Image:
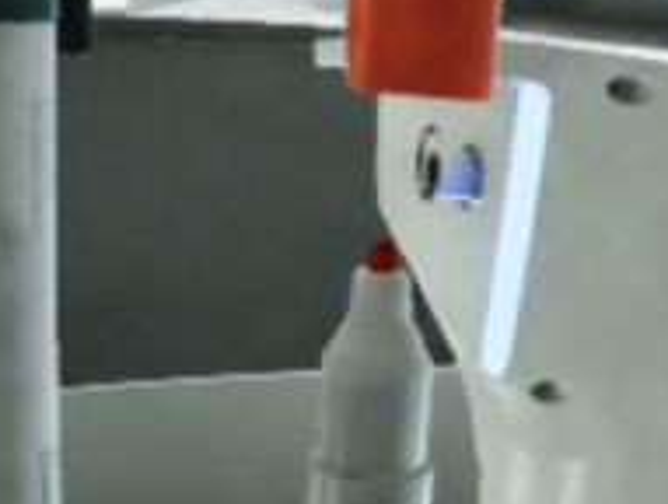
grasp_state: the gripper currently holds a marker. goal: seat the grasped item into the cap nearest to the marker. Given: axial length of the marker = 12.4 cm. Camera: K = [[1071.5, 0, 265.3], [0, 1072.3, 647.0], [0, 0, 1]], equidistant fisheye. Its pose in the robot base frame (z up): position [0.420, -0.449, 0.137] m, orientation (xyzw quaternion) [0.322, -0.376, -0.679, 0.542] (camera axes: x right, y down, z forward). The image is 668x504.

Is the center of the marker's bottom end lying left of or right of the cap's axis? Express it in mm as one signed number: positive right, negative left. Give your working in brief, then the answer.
Leading end at (384, 241), cap at (423, 95)
Gap along the axis ≈ 19.2 mm
Pushed straight in, it lands at (392, 93)
Its miss has a component of 30.5 px left
Scale that way ≈ 8.24 px/mm
Offset = 30.5 / 8.24 = 3.7 mm
Answer: -3.7
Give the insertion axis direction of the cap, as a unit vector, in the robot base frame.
[0.00, 0.00, -1.00]
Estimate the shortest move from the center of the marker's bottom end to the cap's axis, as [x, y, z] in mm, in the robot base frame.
[2.7, -3.9, 0.0]
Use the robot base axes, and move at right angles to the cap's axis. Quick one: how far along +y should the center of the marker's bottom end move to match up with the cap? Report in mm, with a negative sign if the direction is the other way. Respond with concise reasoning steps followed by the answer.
Move right ≈ 3.7 mm, along [-0.08, -1.00, 0.00]
Move farther from the camera ≈ -3.0 mm, along [-1.00, 0.08, 0.00]
y: 3.7 × -1.0 + -3.0 × 0.08 = -3.9 mm
Answer: -3.9
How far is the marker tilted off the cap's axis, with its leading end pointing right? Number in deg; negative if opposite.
0
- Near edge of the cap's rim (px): (424, 96)
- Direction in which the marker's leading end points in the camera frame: [0.02, -0.85, -0.53]
